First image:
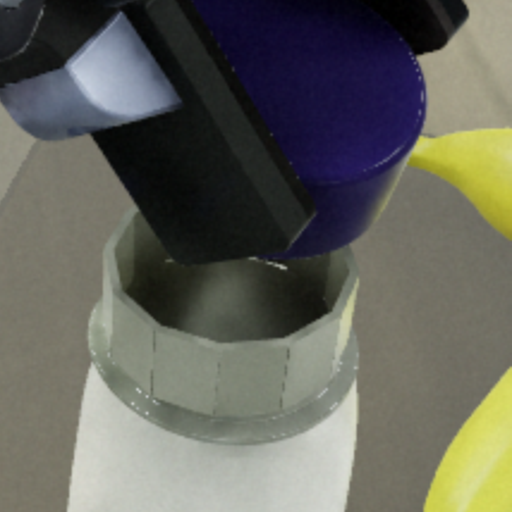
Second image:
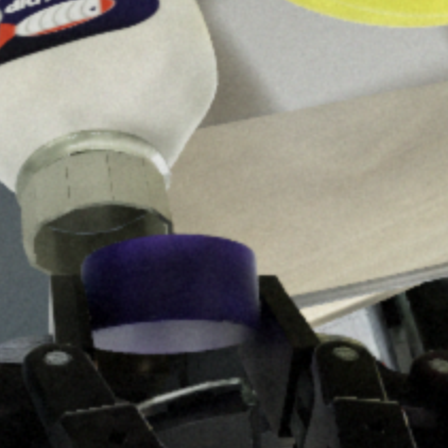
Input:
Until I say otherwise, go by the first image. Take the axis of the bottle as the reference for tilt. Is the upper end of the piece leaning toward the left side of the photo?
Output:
No
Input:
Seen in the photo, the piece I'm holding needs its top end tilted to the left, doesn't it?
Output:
Yes
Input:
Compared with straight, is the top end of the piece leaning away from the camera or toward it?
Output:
Toward
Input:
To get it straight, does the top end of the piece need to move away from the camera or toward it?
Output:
Away
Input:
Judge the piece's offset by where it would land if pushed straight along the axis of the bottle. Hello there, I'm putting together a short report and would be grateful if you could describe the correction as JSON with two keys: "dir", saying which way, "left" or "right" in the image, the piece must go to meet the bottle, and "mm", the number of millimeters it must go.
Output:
{"dir": "left", "mm": 1.4}
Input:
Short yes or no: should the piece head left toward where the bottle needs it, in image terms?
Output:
Yes
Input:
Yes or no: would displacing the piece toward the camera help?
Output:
Yes
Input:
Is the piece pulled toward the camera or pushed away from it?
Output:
pushed
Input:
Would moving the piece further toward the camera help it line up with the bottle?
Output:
Yes
